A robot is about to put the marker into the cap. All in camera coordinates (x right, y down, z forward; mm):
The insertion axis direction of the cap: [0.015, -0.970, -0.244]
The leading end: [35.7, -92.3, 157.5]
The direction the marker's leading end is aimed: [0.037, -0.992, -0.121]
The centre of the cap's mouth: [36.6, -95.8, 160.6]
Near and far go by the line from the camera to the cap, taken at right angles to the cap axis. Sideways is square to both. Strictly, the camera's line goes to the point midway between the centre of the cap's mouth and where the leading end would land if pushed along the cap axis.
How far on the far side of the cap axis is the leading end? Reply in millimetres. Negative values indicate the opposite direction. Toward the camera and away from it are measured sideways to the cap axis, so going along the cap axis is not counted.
-4
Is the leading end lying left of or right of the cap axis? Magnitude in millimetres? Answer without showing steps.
0 mm
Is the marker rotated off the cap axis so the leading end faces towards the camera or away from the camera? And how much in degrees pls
away, 7.3 deg
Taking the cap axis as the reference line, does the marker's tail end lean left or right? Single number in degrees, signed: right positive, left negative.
+0.1
